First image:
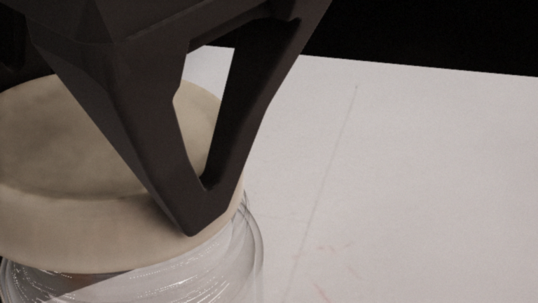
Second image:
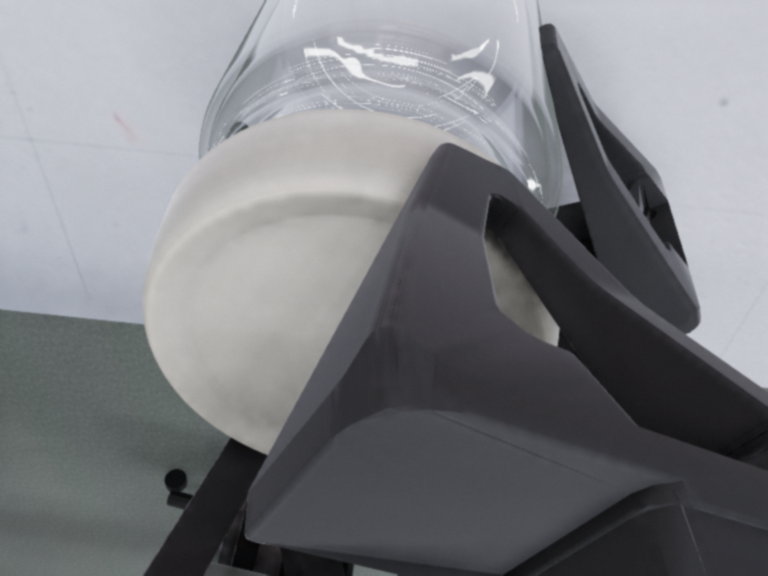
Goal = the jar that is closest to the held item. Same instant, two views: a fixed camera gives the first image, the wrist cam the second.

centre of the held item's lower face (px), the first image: (108, 179)
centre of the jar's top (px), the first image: (128, 199)
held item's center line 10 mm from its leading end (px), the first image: (106, 152)
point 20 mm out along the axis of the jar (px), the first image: (120, 143)
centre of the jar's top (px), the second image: (367, 251)
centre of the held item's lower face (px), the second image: (357, 290)
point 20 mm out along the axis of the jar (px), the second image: (355, 321)
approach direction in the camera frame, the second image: [0.10, -0.71, 0.70]
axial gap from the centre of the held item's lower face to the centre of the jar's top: 6 mm
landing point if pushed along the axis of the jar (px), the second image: (360, 272)
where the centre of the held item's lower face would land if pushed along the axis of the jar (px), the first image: (111, 194)
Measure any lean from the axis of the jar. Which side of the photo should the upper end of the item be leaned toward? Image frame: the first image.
The left.
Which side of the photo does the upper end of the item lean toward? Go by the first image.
The right.
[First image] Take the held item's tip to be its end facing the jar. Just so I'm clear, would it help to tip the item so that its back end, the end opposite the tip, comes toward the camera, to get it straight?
No
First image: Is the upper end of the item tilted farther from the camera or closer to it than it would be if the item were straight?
closer
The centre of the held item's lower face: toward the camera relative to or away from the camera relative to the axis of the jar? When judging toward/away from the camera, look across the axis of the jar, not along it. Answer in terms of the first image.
away
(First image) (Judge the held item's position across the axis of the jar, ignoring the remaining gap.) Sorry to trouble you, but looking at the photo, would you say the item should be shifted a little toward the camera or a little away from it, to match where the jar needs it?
toward
